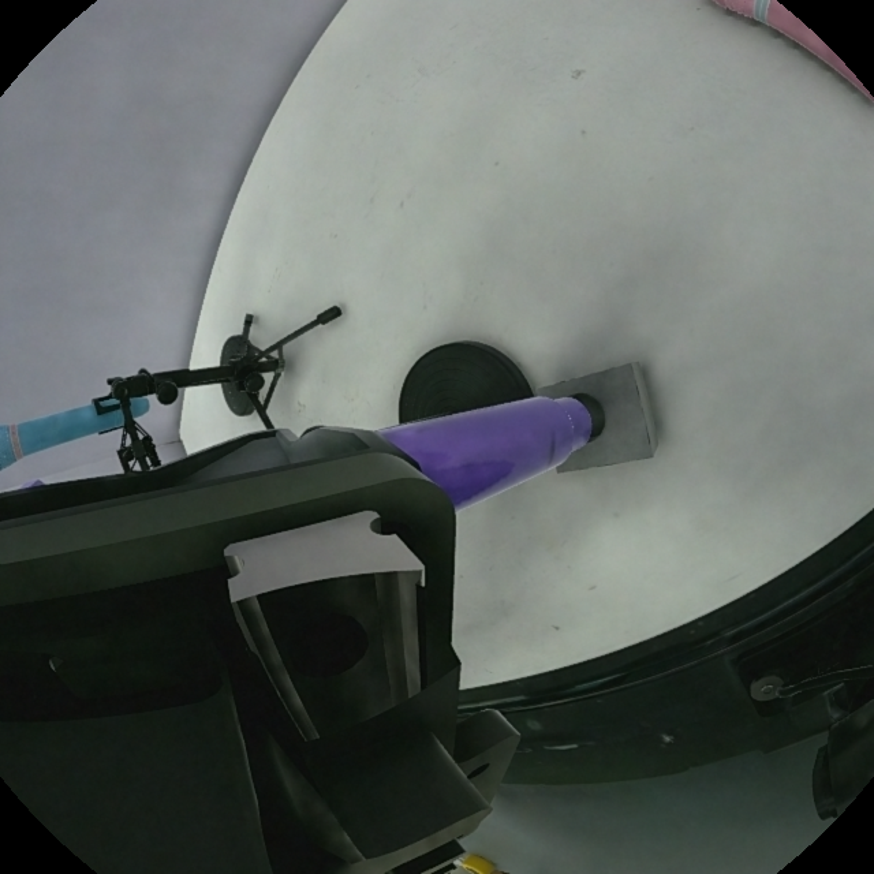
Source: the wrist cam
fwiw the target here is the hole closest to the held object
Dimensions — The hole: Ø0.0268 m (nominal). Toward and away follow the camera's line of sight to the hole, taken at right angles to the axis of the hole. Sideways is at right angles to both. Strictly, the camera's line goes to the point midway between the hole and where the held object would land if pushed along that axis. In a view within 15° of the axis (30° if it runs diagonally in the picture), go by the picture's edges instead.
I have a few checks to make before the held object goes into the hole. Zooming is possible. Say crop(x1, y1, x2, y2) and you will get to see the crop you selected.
crop(380, 310, 620, 550)
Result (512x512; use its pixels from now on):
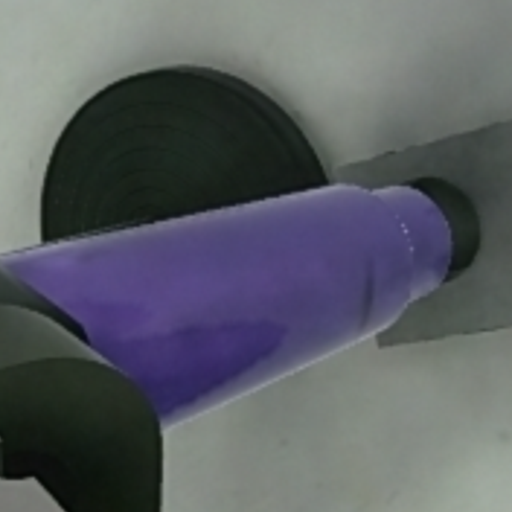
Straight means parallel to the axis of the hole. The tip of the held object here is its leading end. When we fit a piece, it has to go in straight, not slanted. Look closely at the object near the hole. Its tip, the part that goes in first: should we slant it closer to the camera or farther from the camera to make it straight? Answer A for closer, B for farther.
B
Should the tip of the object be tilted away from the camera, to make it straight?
Yes
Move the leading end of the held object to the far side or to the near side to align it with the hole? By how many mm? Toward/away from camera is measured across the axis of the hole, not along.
0.6 mm to the far side
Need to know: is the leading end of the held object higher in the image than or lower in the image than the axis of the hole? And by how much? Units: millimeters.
0.4 mm higher
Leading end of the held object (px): (406, 241)
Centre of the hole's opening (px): (428, 231)
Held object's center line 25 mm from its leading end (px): (339, 264)
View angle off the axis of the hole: 19°
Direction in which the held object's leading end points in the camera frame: [0.79, -0.21, 0.57]
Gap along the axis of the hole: 18.9 mm
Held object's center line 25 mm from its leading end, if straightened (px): (367, 262)
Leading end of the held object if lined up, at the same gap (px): (404, 244)
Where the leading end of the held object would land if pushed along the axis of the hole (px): (429, 228)
